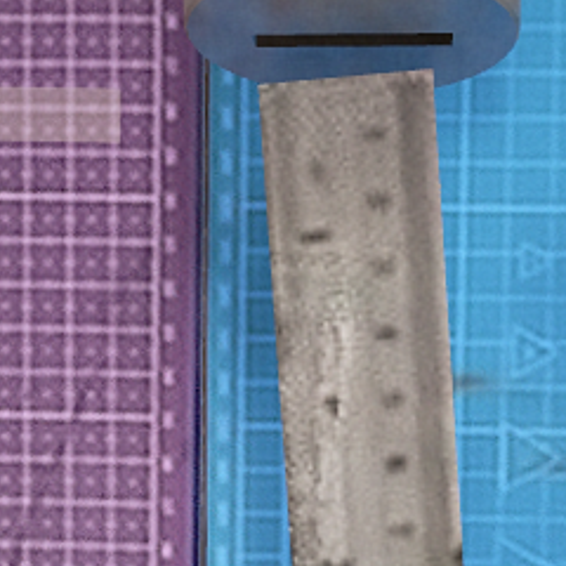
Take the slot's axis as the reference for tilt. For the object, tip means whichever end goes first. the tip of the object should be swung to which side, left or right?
right

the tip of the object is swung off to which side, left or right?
left

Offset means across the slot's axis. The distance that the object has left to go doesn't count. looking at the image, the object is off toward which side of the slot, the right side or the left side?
the left side

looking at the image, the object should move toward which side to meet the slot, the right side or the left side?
the right side
